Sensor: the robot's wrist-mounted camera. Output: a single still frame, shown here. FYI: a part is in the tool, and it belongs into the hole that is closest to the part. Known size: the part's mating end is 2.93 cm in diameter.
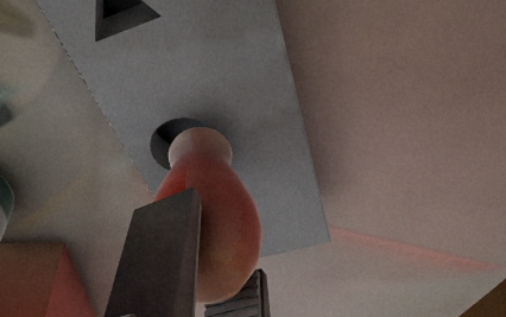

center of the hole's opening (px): [184, 147]
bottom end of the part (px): [200, 151]
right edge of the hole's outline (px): [219, 147]
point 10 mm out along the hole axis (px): [184, 161]
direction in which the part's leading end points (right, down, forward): [-0.01, -0.73, 0.68]
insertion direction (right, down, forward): [0.01, -0.73, 0.68]

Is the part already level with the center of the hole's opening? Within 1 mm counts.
no
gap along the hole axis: 0.0105 m
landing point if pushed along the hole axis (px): [199, 137]
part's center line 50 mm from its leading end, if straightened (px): [200, 237]

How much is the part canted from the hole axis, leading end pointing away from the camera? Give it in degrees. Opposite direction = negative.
0

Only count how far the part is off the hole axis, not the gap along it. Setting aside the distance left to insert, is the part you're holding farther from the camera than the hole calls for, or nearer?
Nearer

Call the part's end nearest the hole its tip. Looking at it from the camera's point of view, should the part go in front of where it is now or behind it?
behind

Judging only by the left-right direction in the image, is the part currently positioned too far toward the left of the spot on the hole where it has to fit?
No
